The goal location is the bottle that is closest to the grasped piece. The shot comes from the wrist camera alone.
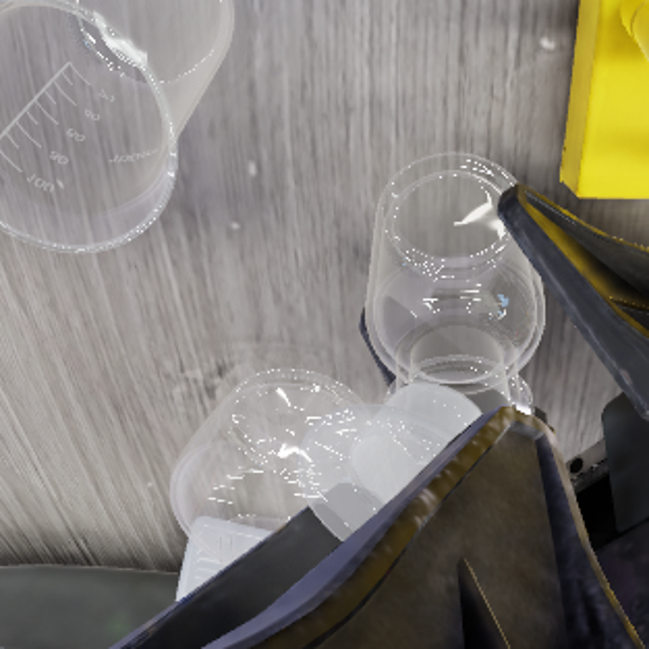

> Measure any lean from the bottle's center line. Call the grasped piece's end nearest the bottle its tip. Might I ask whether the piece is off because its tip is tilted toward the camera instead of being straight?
No
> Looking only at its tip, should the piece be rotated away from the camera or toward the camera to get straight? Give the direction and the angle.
Toward the camera, 11°
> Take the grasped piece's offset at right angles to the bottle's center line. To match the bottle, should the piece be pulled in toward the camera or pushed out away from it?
Pushed out
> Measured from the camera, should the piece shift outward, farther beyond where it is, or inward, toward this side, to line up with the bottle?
Outward
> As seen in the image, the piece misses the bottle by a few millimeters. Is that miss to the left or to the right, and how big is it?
To the left, 4 mm
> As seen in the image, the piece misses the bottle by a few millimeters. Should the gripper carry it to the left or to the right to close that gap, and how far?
To the right, 4 mm
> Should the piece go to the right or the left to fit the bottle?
It should go to the right.
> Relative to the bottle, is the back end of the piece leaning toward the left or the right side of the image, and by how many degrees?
Toward the left side, 20 degrees
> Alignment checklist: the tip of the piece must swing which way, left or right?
left
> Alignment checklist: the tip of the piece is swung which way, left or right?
right
